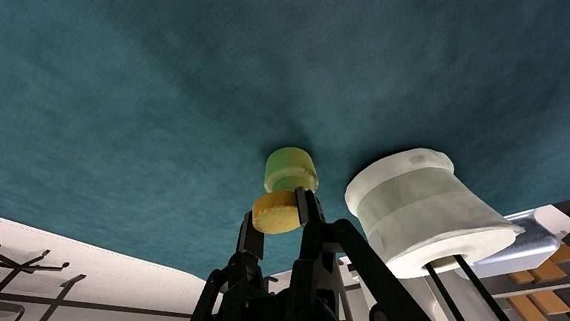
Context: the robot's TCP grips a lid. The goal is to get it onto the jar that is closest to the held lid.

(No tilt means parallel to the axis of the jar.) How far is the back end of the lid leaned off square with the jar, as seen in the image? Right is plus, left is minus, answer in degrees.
6°
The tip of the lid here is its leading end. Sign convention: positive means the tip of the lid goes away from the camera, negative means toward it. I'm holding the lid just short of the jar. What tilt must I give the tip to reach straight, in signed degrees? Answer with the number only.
3
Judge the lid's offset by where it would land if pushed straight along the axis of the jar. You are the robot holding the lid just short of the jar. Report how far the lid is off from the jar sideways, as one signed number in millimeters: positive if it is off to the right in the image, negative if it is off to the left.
-13.9 mm
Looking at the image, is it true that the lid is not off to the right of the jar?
Yes
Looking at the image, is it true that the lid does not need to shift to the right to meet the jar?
No
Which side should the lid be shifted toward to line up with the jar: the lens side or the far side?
the far side
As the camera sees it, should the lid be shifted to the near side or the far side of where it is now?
the far side
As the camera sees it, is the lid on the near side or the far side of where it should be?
the near side
